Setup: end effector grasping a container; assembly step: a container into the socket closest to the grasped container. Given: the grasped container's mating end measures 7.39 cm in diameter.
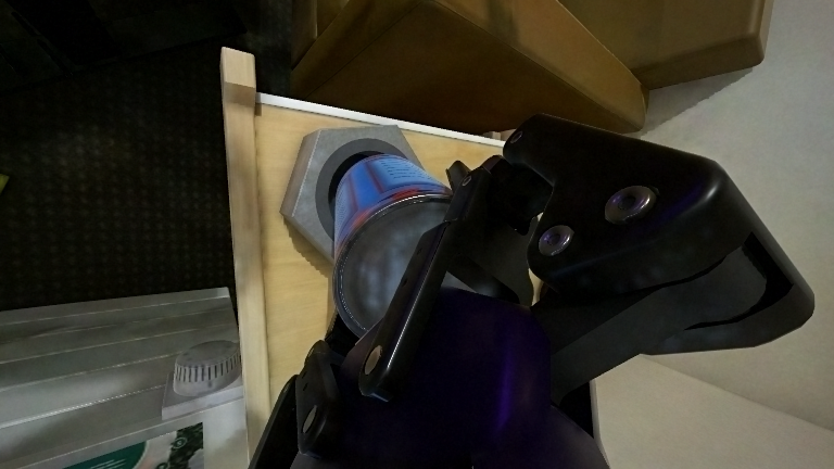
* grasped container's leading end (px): [385, 203]
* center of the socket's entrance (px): [374, 199]
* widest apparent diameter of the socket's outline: 94 px
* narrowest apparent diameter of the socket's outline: 84 px
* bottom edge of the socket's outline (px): [370, 244]
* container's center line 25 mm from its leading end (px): [390, 213]
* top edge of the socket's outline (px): [378, 151]
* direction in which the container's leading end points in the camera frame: [-0.25, -0.39, 0.89]
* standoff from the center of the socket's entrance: 26.1 mm
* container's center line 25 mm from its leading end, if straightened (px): [403, 205]
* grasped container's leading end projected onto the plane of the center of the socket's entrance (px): [369, 201]
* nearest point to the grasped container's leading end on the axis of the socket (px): [390, 200]

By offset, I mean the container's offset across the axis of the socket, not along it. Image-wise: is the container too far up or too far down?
Too far down

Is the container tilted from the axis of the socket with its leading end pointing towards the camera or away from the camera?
away

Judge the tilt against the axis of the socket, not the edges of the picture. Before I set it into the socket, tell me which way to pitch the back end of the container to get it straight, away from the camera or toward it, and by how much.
Away from the camera by 20°

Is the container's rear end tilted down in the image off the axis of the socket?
yes

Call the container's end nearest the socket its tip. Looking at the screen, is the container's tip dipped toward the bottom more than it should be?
No

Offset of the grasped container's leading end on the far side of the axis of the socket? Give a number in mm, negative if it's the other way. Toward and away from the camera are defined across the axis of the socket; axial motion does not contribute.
-4.2

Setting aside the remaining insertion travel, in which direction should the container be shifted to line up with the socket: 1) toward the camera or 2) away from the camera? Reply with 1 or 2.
2
